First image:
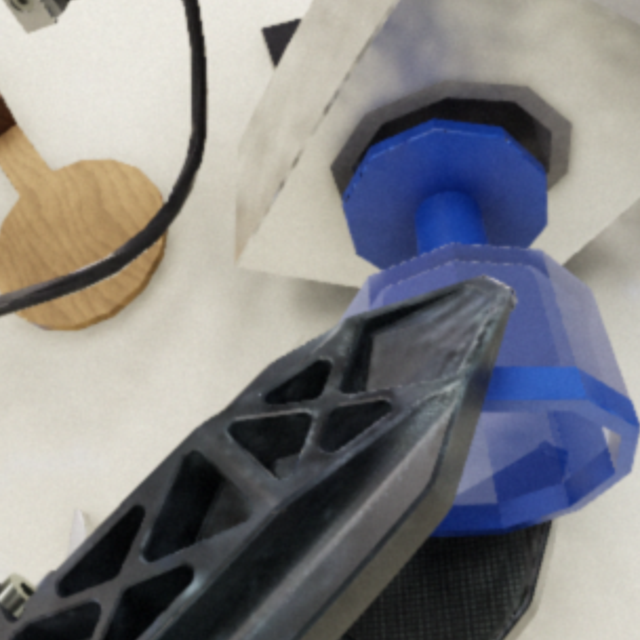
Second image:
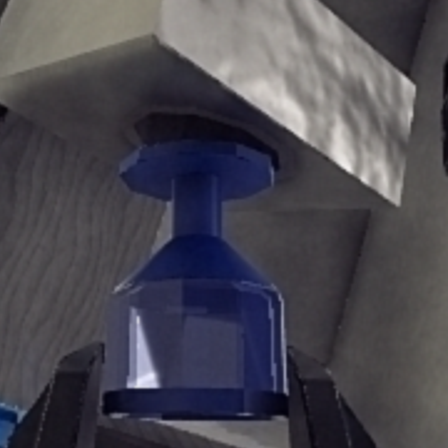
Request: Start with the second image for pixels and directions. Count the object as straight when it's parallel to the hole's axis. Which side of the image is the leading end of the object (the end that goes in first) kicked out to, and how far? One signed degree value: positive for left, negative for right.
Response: 14°

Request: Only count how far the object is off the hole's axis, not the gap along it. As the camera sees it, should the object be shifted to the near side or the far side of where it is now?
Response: the far side

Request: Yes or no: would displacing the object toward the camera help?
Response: No

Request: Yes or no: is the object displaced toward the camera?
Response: Yes
